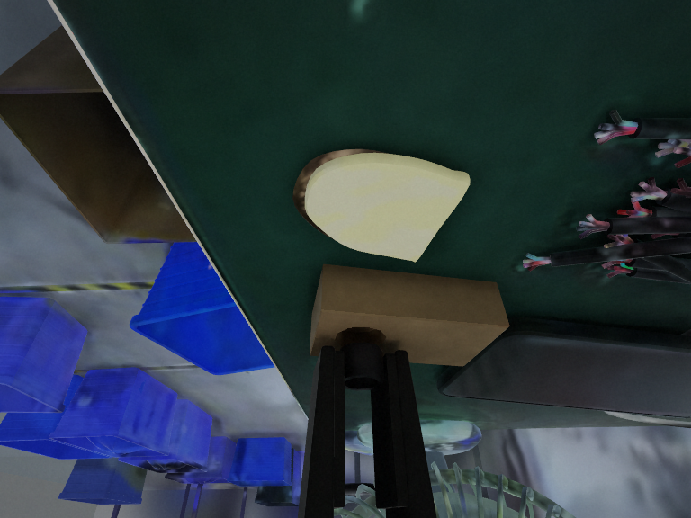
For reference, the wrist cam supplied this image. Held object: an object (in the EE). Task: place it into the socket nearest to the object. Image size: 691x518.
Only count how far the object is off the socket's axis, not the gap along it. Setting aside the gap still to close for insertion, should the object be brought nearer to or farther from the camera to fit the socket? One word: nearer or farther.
nearer

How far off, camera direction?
3.9 mm too far from the camera.
